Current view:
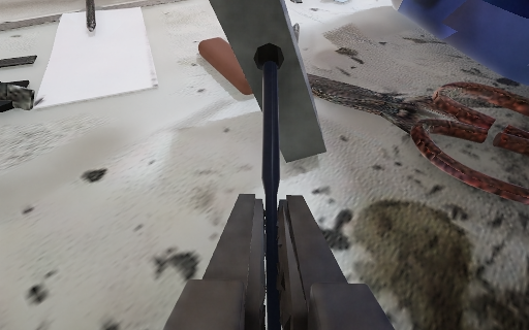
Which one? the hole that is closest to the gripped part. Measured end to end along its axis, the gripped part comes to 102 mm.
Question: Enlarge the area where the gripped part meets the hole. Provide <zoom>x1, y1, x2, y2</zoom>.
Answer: <zoom>200, 20, 320, 140</zoom>
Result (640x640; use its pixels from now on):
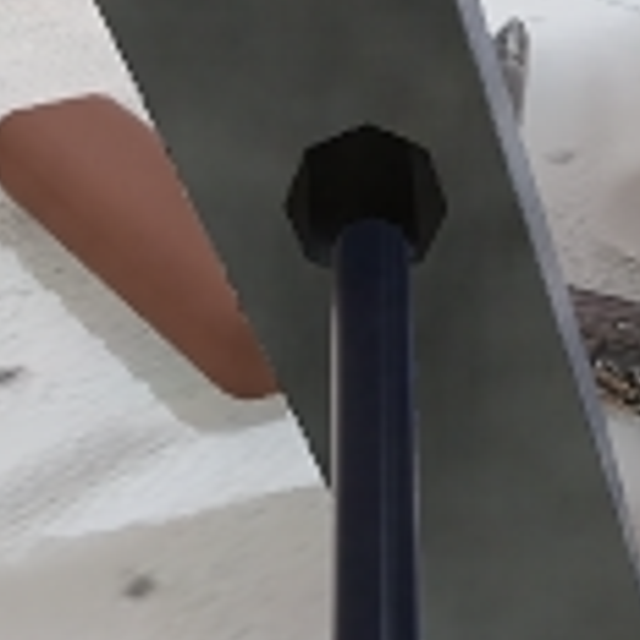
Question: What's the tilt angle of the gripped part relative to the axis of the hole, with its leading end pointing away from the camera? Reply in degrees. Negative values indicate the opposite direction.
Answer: -13.1
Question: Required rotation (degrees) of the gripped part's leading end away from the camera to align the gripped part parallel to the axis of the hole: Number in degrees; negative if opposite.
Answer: 13.1
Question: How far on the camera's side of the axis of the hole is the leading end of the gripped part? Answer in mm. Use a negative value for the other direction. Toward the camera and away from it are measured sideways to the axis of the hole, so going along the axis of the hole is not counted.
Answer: -0.5
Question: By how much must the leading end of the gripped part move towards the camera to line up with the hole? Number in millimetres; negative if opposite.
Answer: 0.5
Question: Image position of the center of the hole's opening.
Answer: [365, 206]
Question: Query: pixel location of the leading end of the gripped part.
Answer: [371, 248]
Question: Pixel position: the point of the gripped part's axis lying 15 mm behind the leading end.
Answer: [374, 407]
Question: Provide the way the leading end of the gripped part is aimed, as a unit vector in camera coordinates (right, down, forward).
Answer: [0.00, -0.85, 0.52]
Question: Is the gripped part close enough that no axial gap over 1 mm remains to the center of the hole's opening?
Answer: no
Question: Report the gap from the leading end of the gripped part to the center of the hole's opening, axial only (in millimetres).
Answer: 5.5
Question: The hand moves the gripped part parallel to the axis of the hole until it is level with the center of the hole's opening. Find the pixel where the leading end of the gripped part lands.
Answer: [370, 213]
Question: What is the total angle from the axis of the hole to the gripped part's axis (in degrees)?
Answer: 13.1
